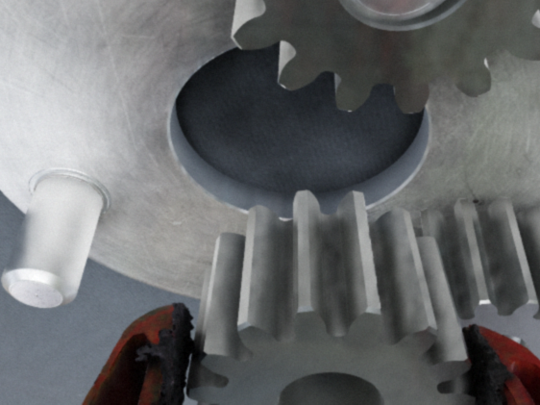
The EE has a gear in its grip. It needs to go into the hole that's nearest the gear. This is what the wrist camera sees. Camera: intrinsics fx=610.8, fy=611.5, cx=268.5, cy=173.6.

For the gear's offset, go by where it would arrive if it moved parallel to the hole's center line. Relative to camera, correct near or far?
Near
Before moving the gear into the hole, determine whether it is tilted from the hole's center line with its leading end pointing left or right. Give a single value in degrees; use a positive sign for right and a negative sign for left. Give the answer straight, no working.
-1
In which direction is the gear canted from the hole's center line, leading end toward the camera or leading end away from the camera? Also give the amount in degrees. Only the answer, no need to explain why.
13° away
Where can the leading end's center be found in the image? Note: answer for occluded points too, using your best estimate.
(323, 281)
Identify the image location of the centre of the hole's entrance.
(297, 143)
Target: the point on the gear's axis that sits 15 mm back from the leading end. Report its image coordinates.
(327, 349)
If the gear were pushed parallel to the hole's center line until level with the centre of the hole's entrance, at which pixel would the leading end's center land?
(322, 173)
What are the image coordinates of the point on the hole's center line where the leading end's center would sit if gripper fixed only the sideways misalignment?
(295, 253)
